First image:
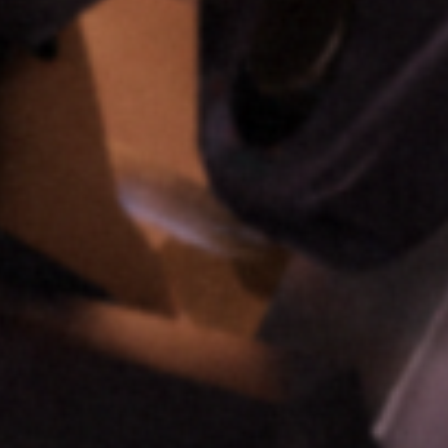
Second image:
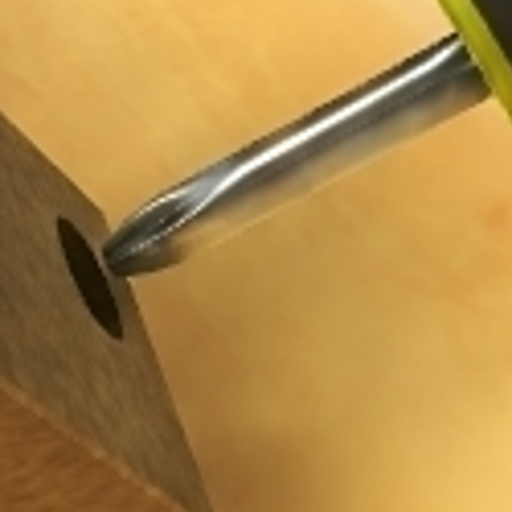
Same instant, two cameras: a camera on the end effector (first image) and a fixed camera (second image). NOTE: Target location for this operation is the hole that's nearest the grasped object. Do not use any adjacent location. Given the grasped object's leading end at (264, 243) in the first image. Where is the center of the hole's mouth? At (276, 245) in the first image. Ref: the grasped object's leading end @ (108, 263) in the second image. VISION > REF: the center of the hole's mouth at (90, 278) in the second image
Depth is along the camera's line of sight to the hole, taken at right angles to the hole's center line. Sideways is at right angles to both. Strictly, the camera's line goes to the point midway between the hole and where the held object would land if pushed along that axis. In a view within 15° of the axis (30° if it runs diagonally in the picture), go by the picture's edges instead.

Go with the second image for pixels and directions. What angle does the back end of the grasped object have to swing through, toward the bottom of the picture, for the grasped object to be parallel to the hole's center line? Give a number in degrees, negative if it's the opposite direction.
+1
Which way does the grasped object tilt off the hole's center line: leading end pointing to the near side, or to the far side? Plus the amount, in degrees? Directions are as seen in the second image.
0°
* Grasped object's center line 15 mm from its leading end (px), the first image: (168, 198)
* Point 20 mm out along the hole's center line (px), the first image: (148, 181)
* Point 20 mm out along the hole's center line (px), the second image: (287, 178)
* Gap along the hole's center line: 2.2 mm
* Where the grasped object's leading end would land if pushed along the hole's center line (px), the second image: (87, 274)
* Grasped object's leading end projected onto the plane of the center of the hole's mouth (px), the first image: (277, 249)
